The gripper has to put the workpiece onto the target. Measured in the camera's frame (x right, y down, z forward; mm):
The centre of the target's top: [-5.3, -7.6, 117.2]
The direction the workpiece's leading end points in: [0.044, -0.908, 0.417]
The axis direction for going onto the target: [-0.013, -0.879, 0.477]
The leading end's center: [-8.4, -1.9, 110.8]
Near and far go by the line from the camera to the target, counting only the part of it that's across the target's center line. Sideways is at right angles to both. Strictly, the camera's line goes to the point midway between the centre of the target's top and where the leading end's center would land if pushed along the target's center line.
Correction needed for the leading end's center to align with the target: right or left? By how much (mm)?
right, 3 mm

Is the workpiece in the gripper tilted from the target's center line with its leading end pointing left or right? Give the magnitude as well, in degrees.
right, 3 deg

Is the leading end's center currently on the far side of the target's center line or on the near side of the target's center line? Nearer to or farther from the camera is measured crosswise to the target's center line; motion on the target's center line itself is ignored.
near side

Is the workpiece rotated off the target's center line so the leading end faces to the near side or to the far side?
near side
